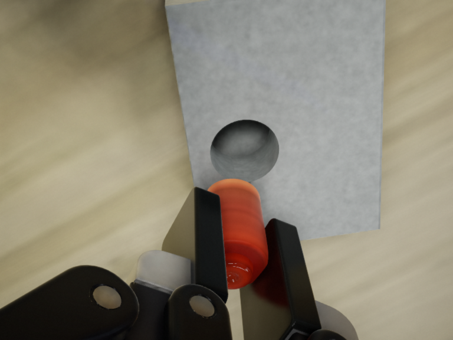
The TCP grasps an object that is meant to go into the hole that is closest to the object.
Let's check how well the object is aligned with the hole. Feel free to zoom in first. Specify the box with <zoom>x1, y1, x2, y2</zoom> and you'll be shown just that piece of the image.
<zoom>110, 70, 350, 310</zoom>
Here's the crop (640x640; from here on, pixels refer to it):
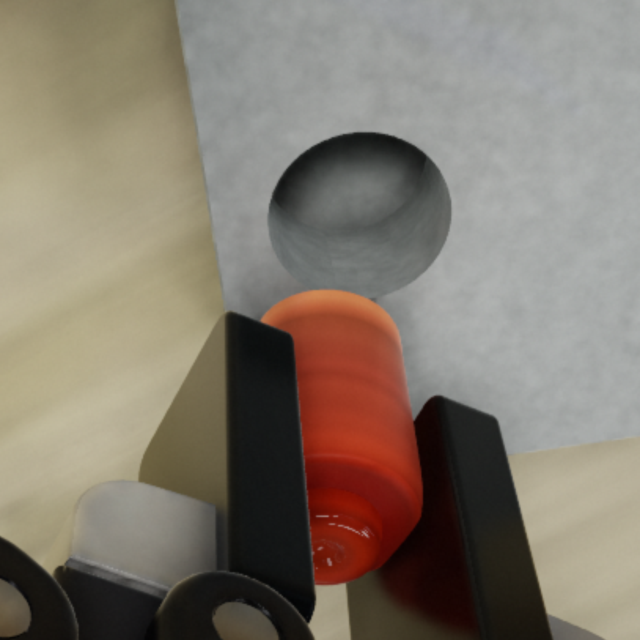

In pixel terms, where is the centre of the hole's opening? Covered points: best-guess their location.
[360, 218]

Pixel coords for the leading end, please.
[327, 342]

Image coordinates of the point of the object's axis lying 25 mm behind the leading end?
[323, 528]

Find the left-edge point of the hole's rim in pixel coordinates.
[269, 238]

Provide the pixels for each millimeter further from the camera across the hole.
8.7

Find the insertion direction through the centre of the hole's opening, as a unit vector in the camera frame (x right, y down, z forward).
[-0.09, -0.46, 0.88]

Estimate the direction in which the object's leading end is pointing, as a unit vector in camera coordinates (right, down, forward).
[0.02, -0.65, 0.76]

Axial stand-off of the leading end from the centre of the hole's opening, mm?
2.2 mm

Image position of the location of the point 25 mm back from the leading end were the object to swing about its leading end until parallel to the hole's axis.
[353, 480]

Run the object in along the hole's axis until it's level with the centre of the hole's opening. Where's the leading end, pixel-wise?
[325, 332]

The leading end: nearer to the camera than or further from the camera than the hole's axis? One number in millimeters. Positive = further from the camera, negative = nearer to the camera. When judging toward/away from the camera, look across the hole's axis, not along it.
+12.4

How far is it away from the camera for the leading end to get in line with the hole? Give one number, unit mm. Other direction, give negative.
-12.4

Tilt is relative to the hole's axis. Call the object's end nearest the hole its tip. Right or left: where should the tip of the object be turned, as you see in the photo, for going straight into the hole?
left

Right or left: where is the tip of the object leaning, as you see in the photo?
right

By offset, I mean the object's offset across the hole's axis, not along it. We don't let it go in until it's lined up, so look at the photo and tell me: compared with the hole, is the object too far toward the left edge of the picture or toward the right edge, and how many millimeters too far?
Toward the left edge, 6.3 mm

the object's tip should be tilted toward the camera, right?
no
